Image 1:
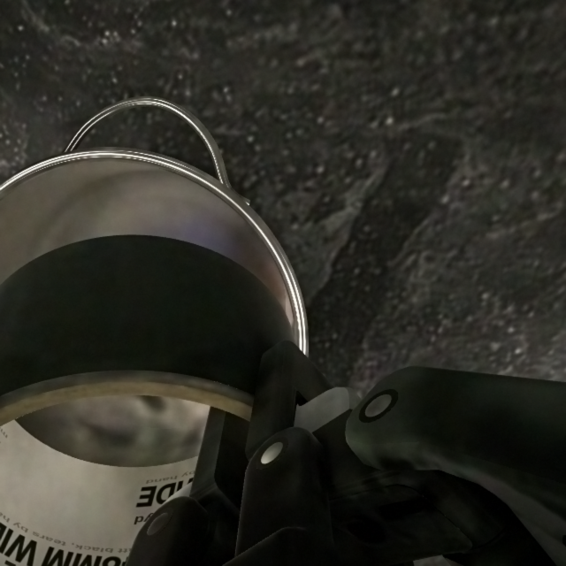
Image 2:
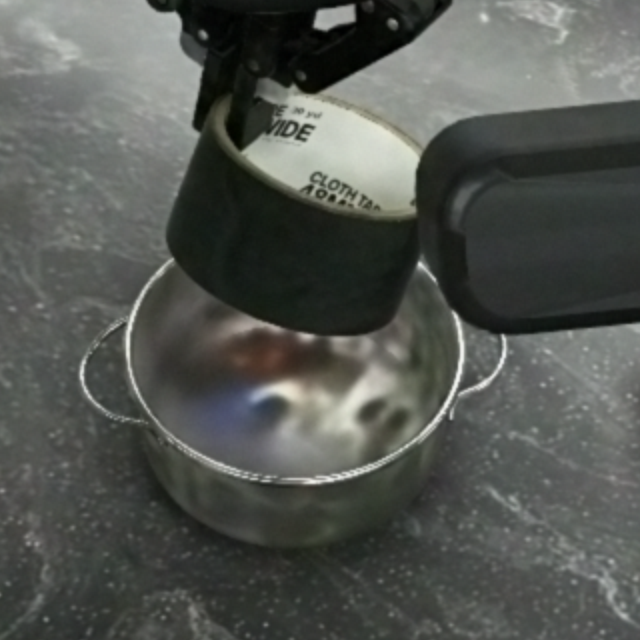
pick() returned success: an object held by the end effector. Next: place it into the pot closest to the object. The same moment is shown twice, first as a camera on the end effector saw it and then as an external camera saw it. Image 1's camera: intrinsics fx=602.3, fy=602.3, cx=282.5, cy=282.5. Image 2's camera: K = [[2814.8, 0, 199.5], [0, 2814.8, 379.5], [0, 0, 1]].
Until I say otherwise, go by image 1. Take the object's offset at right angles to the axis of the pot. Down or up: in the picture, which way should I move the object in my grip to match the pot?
up

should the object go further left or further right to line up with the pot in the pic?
further left

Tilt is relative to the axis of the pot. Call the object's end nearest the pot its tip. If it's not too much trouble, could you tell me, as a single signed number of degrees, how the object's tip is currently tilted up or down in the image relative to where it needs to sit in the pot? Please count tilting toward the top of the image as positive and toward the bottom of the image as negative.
+23°

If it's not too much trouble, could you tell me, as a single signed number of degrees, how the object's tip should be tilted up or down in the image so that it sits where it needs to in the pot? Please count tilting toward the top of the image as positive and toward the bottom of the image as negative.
-23°

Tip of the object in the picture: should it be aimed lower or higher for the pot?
lower

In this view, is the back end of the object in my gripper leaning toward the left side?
No
